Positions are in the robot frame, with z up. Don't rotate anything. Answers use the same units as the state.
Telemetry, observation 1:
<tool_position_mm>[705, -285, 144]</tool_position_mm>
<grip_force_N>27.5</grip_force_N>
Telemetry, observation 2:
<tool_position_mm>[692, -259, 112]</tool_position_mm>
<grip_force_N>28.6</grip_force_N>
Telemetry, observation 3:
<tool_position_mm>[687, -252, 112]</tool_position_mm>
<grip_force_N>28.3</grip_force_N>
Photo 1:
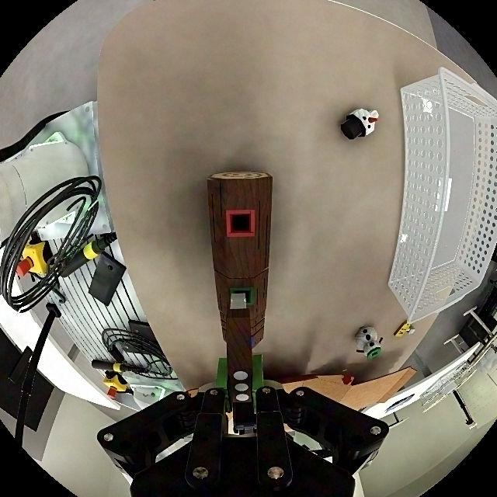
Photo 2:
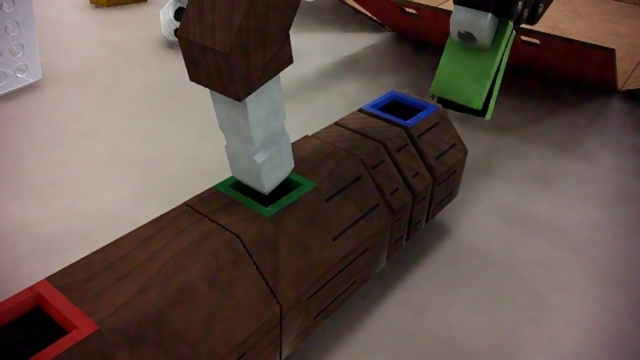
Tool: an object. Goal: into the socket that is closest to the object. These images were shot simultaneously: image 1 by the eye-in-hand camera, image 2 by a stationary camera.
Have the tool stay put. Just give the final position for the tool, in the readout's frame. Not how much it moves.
[687, -252, 112]
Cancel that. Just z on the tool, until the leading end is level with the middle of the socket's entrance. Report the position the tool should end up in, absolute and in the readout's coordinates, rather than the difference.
[687, -252, 107]
